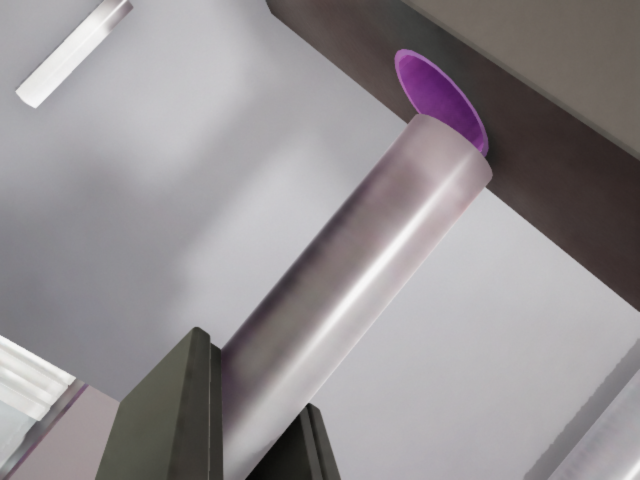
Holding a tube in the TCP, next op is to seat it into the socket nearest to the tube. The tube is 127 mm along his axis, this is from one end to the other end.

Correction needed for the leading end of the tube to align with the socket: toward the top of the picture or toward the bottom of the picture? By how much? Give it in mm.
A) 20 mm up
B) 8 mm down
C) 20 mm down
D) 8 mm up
D
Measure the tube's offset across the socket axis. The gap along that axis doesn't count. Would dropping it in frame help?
No
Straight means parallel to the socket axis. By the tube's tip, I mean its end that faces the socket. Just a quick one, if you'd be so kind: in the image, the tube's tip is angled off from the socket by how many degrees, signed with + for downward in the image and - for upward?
-9°
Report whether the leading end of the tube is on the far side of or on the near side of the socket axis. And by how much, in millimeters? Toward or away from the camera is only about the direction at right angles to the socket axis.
1 mm to the near side
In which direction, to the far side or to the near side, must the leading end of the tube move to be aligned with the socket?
far side
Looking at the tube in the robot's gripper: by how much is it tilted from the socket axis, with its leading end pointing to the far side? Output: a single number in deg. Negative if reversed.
-1
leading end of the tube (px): [456, 142]
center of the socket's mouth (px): [439, 106]
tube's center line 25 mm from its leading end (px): [379, 236]
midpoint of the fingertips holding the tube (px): [224, 408]
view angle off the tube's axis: 72 degrees
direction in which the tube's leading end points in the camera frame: [0.64, -0.77, 0.04]
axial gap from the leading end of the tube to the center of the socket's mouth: 3 mm
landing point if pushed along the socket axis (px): [467, 133]
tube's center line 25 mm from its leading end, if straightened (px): [367, 223]
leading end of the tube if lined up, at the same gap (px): [429, 115]
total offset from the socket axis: 8 mm
